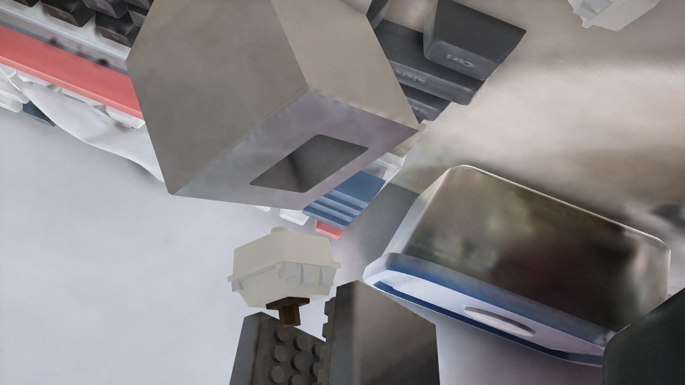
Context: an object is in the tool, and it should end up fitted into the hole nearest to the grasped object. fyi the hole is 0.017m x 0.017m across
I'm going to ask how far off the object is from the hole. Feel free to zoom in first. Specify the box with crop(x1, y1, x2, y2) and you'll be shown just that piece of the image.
crop(130, 0, 450, 320)
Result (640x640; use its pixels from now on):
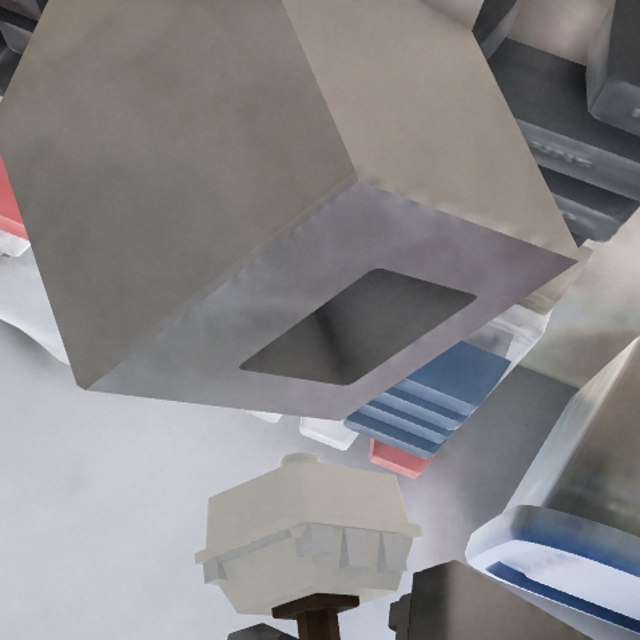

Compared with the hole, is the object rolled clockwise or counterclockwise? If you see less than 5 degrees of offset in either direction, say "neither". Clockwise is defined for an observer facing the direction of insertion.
counterclockwise

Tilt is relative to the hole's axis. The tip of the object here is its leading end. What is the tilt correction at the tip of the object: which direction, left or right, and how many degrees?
Left, 14°

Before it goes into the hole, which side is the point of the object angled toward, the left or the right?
It's angled toward the right.

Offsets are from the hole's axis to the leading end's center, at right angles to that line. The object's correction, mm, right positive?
9.6 mm

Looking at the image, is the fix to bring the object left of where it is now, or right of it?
The fix is to bring it right.

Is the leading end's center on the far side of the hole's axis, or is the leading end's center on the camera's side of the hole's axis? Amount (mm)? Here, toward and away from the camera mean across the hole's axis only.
far side, 6.9 mm

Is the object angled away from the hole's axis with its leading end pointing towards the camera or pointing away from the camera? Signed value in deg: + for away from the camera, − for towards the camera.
-1
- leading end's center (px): [299, 456]
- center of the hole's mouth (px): [360, 331]
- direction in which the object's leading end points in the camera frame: [-0.14, -0.93, 0.33]
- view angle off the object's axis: 73 degrees
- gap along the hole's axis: 6.6 mm
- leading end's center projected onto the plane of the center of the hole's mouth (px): [275, 396]
